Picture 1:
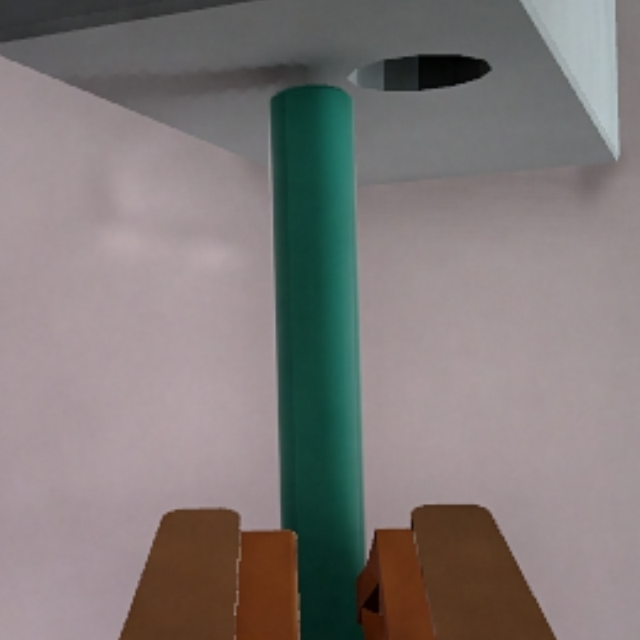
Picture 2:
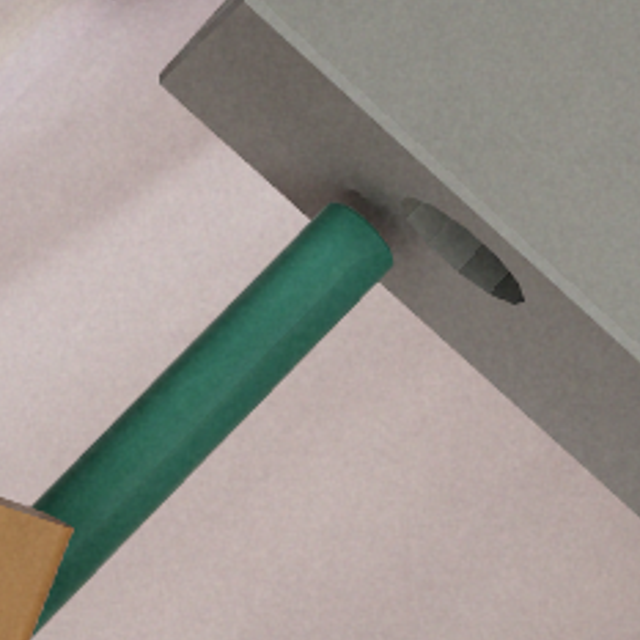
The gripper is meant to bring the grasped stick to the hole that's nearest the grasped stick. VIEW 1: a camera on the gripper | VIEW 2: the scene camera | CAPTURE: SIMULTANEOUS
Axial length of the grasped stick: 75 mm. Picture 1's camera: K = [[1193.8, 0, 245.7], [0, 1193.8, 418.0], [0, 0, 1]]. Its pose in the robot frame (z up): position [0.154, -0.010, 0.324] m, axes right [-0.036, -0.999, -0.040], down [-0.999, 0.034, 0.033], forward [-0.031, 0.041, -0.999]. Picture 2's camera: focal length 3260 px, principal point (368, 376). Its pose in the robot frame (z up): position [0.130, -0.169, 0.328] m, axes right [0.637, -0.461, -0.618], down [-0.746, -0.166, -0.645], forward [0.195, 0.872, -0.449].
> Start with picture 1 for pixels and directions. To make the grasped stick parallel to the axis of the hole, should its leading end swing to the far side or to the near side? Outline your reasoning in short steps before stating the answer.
Leading end at (310, 95)
30 mm back along its center line: (324, 606)
If it were straight, that would be at (327, 601)
The difference has a component of 6.1 px to the near side
At about 3.29 px/mm, that's 6.1 / 3.29 = 1.9 mm
Its rear end leans asin(1.9 / 30) = 4° that way, so its leading end points to the far side
Answer: near side
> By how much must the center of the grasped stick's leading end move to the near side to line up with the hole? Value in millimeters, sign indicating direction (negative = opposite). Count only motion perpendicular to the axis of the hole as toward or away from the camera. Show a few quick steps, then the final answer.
Picture 1: leading end at (310, 95), hole at (419, 73)
Picture 2: leading end at (364, 230), hole at (462, 250)
Let g be the gap along the axis, d the offset away from picture 1's camera, and s the offset to the right in picture 1
s ≈ -6.5 mm
In picture 1 it looks 0.8 mm out along the axis: 0.97 g + 0.24 d + 0.01 s = 0.8
In picture 2 it looks -4.8 mm across the axis (right is positive): 0.92 d + 0.39 s = -4.8
Solving: g = 1.5 mm, d = -2.5 mm
Answer: -2.5
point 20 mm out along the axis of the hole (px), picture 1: (429, 405)
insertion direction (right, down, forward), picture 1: [-0.04, -1.00, -0.03]
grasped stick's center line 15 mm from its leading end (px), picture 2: (176, 422)
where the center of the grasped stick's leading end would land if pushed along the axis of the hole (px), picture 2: (381, 210)
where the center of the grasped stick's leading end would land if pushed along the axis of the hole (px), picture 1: (309, 70)
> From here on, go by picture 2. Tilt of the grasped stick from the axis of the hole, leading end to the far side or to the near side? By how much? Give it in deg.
1° to the far side
